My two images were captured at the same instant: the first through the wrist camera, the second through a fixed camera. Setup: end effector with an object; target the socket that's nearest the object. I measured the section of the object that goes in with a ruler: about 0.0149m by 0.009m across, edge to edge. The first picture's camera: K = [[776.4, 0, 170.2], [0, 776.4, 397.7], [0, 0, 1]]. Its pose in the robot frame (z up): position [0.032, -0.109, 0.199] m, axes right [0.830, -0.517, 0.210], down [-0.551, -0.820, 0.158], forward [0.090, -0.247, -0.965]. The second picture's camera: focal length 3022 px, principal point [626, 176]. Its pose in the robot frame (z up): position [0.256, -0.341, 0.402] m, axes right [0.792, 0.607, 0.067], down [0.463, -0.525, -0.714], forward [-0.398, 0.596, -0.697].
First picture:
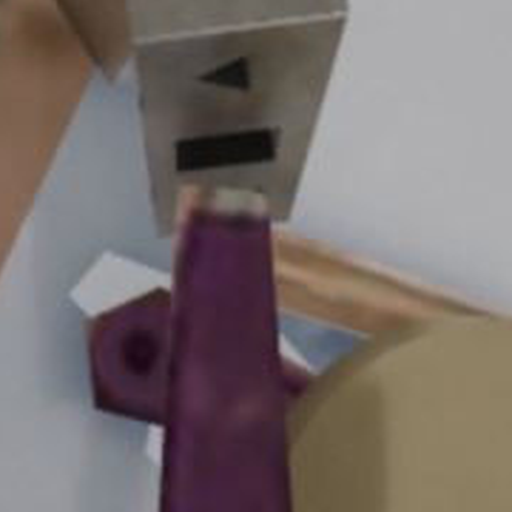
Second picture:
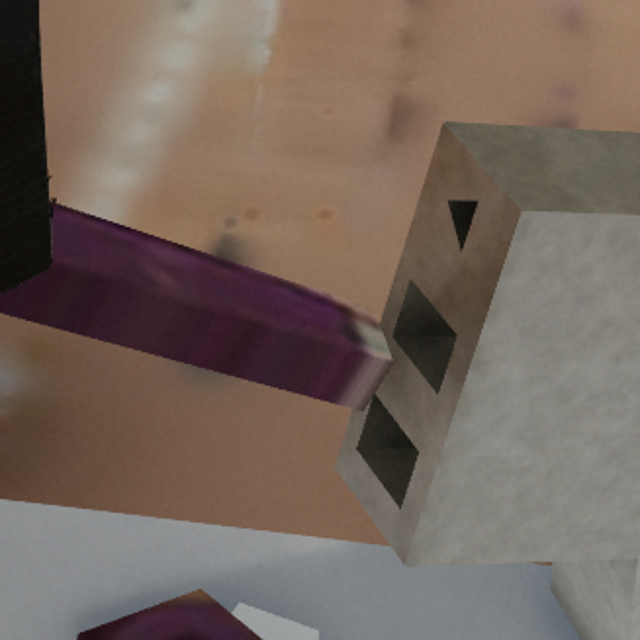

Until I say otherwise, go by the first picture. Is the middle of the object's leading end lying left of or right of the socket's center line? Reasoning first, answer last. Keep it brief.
Leading end at [219, 204], socket at [226, 150]
Gap along the axis ≈ 6.3 mm
Pushed straight in, it lands at [214, 168]
Its miss has a component of 14.7 px left
Scale that way ≈ 6.41 px/mm
Offset = 14.7 / 6.41 = 2.3 mm
Answer: Left
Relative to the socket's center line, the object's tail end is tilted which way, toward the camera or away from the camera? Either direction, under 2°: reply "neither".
Toward
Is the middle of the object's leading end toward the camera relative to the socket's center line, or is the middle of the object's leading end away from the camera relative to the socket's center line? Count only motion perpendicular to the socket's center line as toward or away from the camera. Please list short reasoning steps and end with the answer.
The first picture: leading end at [219, 204], socket at [226, 150]
The second picture: leading end at [371, 360], socket at [424, 336]
Let g be the gap along the axis, d the offset away from the first picture's camera, and s the offset to the right in the first picture
s ≈ -2.3 mm
In the first picture it looks 7.9 mm out along the axis: 0.88 g + 0.47 d = 7.9
In the second picture it looks 3.6 mm across the axis (down is positive): 0.9 d + 0.43 s = 3.6
Solving: g = 6.3 mm, d = 5.1 mm
Answer: Away
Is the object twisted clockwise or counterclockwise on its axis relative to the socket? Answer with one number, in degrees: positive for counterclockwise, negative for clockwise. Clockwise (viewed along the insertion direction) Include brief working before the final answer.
Across its leading end, its midline runs from [176, 202] to [263, 206]
Matched to the socket, that would run from [176, 205] to [263, 204]
So it's rolled about 5° clockwise
Answer: -5
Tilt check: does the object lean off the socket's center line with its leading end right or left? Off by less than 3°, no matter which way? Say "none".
Right
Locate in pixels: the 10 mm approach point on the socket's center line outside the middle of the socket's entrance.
[235, 211]
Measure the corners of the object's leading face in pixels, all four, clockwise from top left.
[178, 184], [267, 188], [258, 223], [175, 219]
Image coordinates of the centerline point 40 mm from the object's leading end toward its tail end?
[221, 441]
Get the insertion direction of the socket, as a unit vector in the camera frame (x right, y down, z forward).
[-0.12, -0.97, 0.19]
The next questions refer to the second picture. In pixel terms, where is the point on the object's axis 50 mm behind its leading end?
[59, 265]
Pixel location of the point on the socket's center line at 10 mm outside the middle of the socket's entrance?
[363, 335]
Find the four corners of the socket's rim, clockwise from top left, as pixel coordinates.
[410, 278], [457, 335], [438, 395], [392, 336]
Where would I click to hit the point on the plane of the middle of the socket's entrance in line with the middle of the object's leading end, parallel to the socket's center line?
[409, 360]
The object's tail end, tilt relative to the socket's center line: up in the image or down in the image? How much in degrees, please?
Up, 15°
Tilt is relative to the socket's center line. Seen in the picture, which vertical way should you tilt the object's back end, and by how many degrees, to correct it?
Down, 15°
